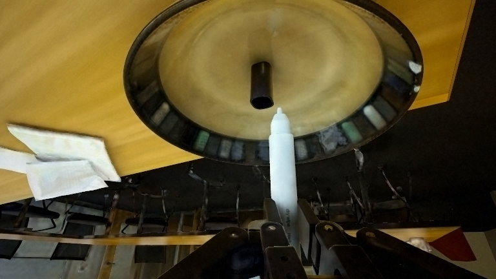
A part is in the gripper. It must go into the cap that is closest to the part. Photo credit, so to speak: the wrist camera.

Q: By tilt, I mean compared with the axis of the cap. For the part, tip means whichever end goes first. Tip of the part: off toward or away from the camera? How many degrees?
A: Toward, 7.4°
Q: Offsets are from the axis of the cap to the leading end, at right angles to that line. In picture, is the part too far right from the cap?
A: Yes
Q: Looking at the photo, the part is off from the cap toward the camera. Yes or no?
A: No
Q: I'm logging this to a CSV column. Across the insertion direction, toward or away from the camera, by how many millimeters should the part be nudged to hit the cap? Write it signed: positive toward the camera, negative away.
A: 4.3
